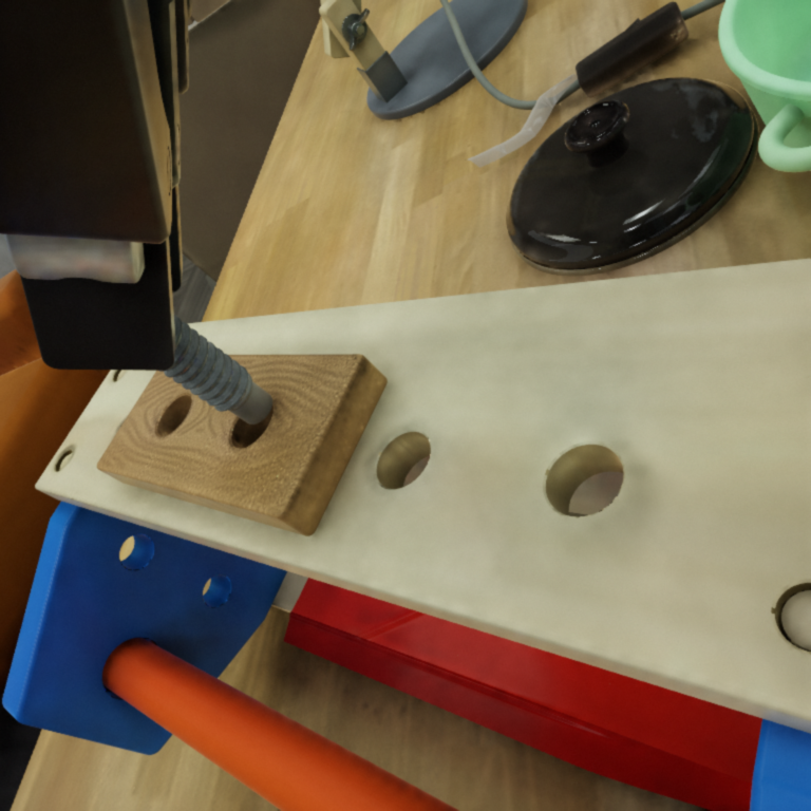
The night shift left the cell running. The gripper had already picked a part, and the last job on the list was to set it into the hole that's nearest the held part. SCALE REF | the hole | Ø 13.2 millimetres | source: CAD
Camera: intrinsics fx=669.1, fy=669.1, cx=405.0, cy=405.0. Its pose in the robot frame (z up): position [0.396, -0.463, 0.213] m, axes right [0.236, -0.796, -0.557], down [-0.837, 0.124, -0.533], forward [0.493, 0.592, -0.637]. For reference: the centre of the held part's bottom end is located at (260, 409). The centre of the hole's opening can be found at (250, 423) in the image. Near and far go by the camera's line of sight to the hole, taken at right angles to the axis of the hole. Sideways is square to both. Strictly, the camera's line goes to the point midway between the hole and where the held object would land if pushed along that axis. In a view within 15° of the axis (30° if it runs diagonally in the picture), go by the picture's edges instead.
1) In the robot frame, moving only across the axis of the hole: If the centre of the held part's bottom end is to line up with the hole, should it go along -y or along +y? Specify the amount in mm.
+y, 2.7 mm

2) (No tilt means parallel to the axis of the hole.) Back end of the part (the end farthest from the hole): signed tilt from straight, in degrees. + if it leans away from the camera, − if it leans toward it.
-4°

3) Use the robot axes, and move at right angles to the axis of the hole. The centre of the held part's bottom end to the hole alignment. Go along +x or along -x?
-x

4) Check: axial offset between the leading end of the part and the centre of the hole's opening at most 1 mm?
Yes

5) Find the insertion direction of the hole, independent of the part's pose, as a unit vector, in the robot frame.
[0.00, 0.00, -1.00]
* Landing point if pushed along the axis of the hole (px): (262, 411)
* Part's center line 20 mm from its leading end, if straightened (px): (195, 360)
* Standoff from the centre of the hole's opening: 0.7 mm
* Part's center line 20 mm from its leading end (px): (196, 364)

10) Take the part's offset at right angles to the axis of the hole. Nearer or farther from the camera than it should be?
nearer
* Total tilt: 4°
